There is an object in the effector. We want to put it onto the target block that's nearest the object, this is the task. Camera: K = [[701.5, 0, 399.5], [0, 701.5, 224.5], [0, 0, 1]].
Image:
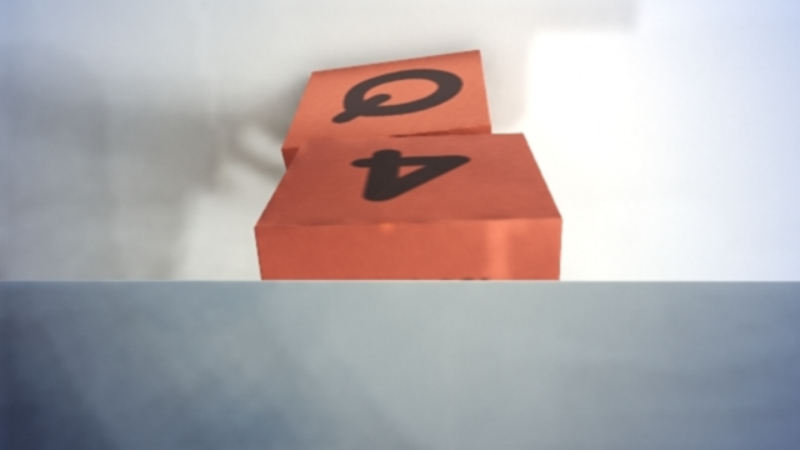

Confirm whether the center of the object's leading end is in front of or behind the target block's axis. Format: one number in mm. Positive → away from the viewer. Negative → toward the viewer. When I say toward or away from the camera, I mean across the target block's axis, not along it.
-2.5
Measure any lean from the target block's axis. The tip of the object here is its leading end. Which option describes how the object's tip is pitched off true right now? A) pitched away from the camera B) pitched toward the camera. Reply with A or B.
A
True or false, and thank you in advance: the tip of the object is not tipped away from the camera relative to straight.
False
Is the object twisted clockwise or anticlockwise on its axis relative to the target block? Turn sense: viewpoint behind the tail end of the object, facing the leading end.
Clockwise
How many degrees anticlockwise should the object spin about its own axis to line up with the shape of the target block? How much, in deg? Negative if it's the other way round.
+6
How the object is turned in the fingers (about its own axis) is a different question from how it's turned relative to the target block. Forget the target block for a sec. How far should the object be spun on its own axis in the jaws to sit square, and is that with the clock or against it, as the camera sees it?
2 degrees with the clock
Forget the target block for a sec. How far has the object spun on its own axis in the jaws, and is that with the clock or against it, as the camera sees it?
2 degrees against the clock
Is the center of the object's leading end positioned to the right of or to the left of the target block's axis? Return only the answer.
Right
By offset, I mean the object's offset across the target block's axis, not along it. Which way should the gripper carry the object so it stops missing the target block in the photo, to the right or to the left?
It should carry it to the left.
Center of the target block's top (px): [400, 224]
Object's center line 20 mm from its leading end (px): [415, 275]
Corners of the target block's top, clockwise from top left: [278, 148], [491, 121], [507, 292], [324, 310]
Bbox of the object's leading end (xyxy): [303, 132, 523, 328]
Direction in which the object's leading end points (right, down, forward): [0.04, -0.39, 0.92]
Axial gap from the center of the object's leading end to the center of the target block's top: 8.4 mm
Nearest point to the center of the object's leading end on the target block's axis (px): [398, 244]
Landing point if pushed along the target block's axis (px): [417, 217]
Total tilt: 10°
